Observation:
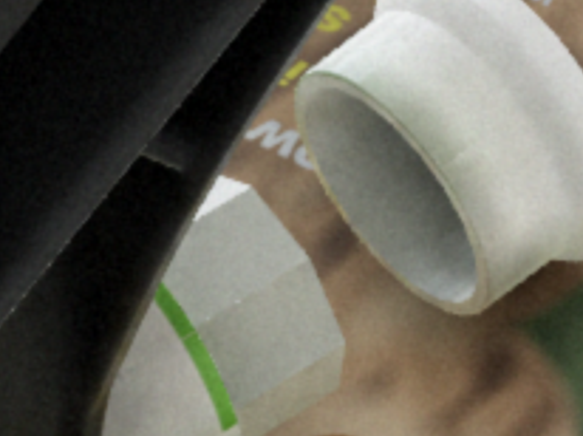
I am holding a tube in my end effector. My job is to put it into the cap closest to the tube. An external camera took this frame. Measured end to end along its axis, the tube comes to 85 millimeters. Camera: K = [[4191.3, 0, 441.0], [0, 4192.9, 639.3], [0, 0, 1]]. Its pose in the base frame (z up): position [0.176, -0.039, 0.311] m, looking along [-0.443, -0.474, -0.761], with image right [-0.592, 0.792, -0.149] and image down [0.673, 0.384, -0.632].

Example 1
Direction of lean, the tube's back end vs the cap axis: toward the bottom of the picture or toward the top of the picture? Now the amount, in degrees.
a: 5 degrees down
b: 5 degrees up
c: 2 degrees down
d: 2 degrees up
b

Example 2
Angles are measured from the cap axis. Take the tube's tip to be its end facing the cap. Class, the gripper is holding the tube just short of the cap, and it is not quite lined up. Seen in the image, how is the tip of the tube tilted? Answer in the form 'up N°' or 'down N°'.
down 5°
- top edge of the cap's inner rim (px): [311, 90]

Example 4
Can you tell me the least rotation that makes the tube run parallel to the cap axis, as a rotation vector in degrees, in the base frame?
[1, 4, 4]
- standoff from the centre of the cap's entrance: 16 mm
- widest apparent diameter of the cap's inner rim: 260 px
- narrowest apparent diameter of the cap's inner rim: 94 px

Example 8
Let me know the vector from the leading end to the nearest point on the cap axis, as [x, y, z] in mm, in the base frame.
[-0.7, -2.7, -3.5]
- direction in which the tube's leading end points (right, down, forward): [0.79, -0.52, 0.32]

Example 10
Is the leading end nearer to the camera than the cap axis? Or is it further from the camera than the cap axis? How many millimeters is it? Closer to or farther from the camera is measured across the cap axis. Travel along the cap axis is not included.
nearer, 5 mm

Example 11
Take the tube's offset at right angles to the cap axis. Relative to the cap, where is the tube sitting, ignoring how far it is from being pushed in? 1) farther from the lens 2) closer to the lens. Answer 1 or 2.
2

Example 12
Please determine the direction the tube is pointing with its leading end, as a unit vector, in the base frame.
[-0.96, 0.28, -0.03]

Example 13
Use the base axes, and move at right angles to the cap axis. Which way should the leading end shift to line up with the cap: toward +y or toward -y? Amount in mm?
-y, 3 mm
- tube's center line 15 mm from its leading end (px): [145, 357]
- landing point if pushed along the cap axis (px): [402, 183]
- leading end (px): [274, 279]
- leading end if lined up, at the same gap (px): [263, 291]

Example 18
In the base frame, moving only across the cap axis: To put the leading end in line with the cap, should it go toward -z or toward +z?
-z
